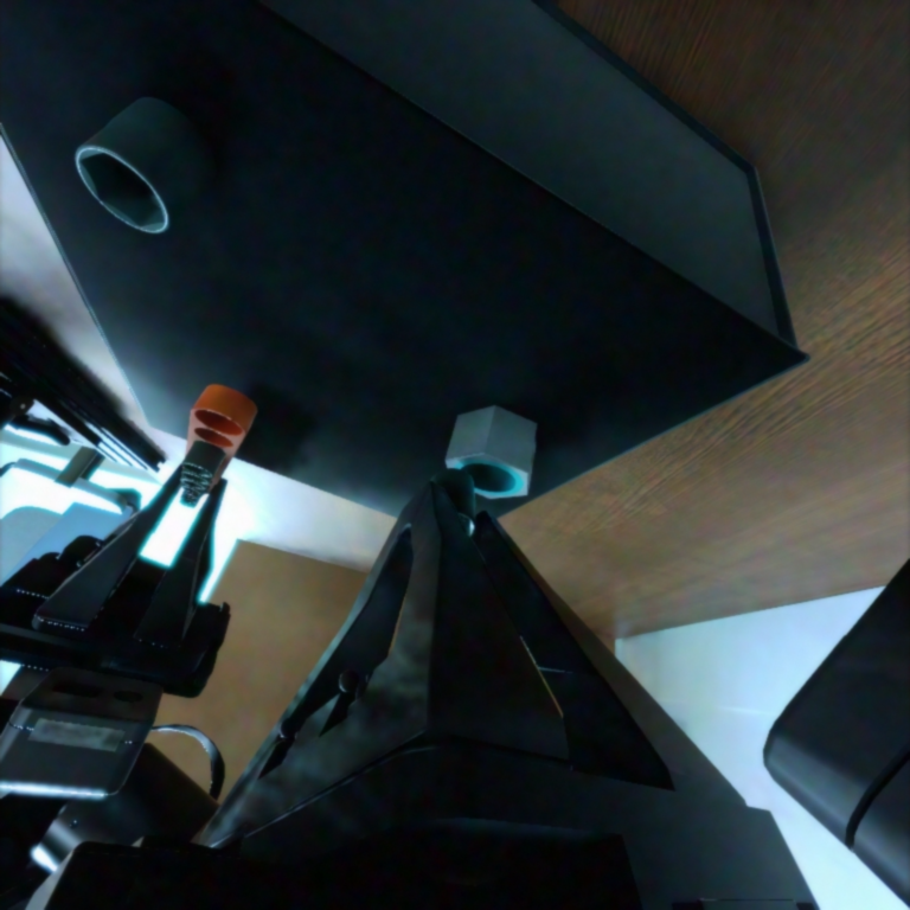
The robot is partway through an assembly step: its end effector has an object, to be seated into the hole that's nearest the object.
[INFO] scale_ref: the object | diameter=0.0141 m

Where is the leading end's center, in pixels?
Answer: (451, 484)
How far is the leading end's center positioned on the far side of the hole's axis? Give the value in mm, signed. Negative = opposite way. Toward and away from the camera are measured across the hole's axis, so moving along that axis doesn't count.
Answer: -3.0
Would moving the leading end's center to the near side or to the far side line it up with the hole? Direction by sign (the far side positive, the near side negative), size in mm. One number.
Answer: 3.0
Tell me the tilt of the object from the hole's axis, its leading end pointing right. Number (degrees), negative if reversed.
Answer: -11.6
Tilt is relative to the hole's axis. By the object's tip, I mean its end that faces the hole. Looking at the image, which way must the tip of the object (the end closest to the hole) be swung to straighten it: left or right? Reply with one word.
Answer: right
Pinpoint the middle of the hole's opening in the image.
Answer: (487, 478)
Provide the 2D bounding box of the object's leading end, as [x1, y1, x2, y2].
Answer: [429, 466, 473, 500]
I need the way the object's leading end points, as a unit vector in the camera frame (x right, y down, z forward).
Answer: [-0.02, -0.59, 0.81]
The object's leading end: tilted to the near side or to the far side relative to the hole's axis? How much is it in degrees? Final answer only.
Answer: 25.6° to the far side
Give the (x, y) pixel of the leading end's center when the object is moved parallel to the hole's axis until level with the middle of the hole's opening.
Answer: (456, 466)
